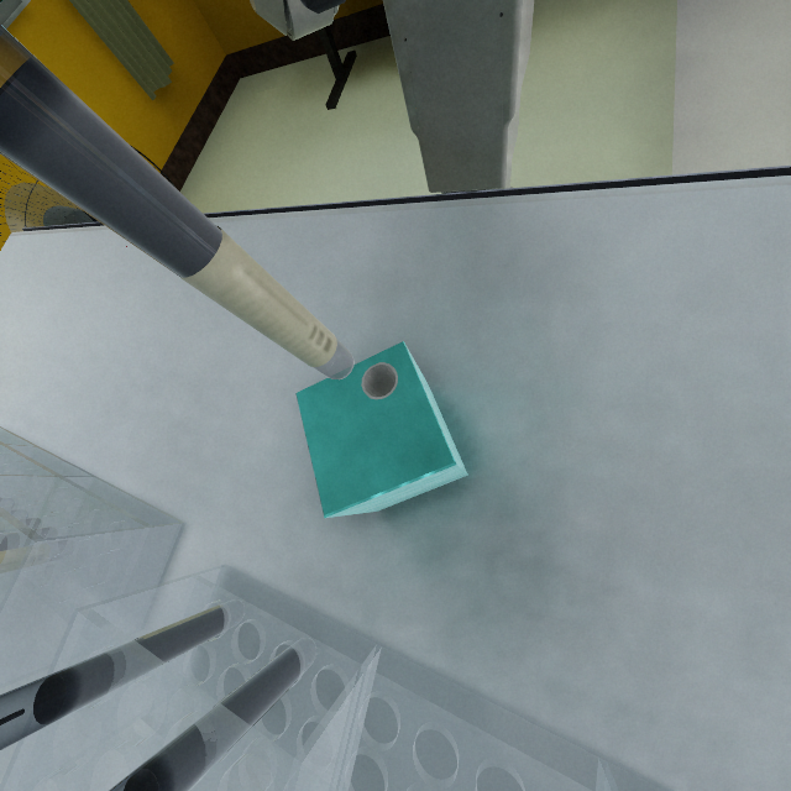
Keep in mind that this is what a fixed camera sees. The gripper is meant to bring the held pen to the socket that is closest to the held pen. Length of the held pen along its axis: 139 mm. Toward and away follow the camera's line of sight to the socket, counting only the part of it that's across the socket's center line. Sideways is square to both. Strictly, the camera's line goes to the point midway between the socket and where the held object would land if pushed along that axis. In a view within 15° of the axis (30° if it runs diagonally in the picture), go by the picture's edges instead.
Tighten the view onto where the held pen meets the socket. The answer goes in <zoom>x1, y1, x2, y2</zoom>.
<zoom>250, 280, 430, 460</zoom>
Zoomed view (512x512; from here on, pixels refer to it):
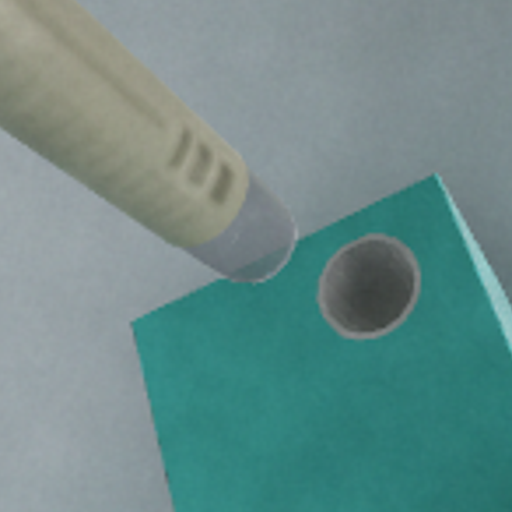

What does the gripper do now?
Swing the held pen's upper end 5° nearer to the camera, pivoting on its leading end. Shift the held pen 4.5 mm toward the top of the picture and 5.0 mm nearer to the camera. Then guide it straight in.
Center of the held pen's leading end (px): [262, 246]
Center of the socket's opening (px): [367, 285]
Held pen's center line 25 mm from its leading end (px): [87, 105]
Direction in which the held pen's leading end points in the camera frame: [0.36, 0.33, 0.87]
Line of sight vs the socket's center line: 29°
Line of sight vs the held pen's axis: 41°
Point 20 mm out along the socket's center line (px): [290, 206]
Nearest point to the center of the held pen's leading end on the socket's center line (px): [325, 242]
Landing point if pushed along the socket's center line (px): [310, 288]
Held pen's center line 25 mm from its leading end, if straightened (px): [108, 111]
